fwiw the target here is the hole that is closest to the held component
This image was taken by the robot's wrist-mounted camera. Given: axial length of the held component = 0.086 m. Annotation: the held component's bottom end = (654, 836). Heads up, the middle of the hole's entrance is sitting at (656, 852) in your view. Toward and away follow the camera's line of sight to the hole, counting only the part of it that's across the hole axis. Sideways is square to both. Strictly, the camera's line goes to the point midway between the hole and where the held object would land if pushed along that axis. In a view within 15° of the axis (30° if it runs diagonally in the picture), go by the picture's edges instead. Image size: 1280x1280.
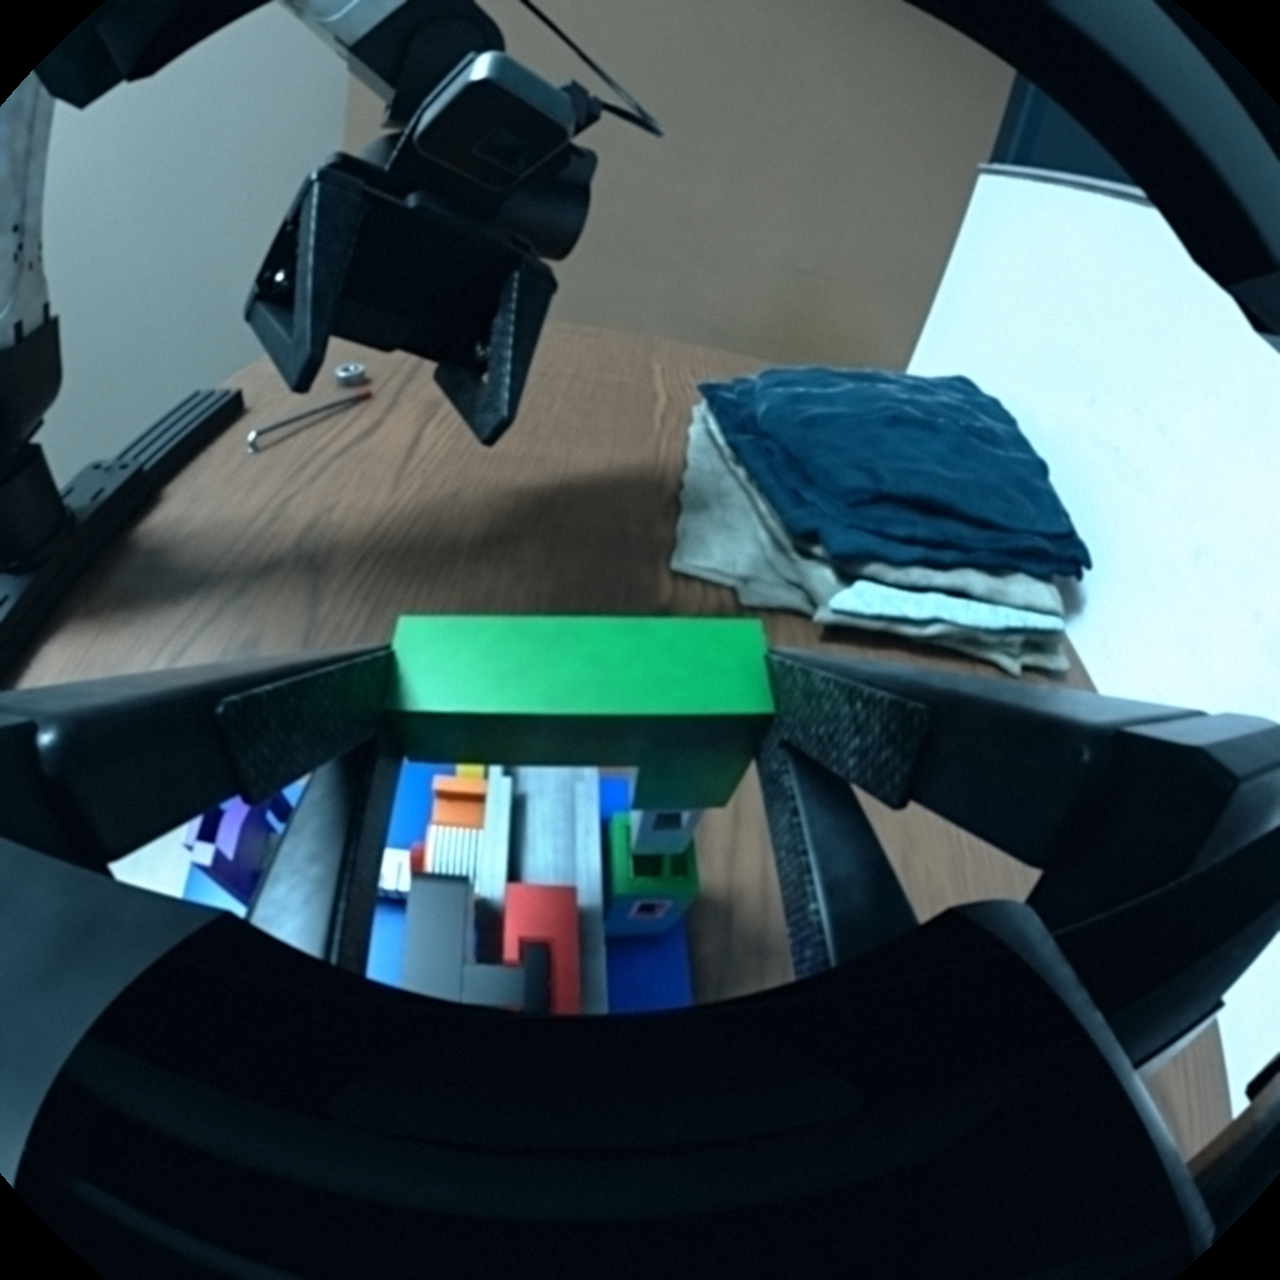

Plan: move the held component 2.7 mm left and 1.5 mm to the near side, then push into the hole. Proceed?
Not yet. That move goes the wrong way. Swing the held component's upper end 2° right and 8° to the far side, pivoting on its lower end. Move the held component 2.7 mm right and 1.5 mm to the near side. Then push it straight in.
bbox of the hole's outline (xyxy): [627, 826, 686, 878]
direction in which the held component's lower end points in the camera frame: [-0.08, 0.60, 0.79]
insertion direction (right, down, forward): [-0.18, 0.68, 0.71]
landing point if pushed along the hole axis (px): (650, 843)
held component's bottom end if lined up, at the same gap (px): (660, 844)
